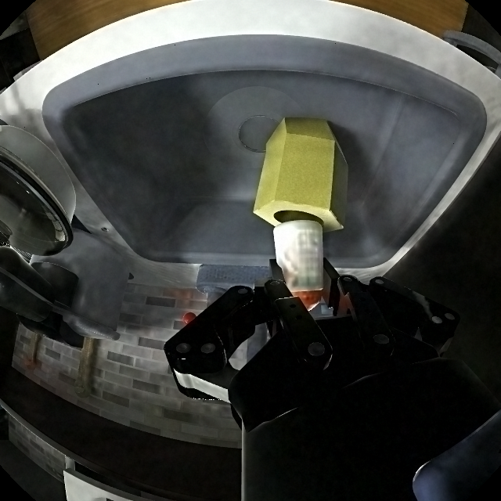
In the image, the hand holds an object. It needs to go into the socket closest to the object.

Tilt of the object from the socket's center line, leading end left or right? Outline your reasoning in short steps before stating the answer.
Leading end at (297, 226)
50 mm back along its center line: (301, 296)
If it were straight, that would be at (284, 295)
The difference has a component of 16.9 px right
At about 1.44 px/mm, that's 16.9 / 1.44 = 11.7 mm
Its tail end leans asin(11.7 / 50) = 14° that way, so its leading end points left
So: left
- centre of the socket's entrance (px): (298, 220)
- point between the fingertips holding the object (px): (296, 270)
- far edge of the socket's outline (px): (297, 227)
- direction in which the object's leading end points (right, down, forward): [-0.03, -0.98, 0.17]
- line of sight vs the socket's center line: 71°
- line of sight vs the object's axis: 75°
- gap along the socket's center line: 3.8 mm
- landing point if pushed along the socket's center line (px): (298, 221)
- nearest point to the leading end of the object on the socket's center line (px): (297, 225)
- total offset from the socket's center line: 2.5 mm
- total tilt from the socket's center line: 14°
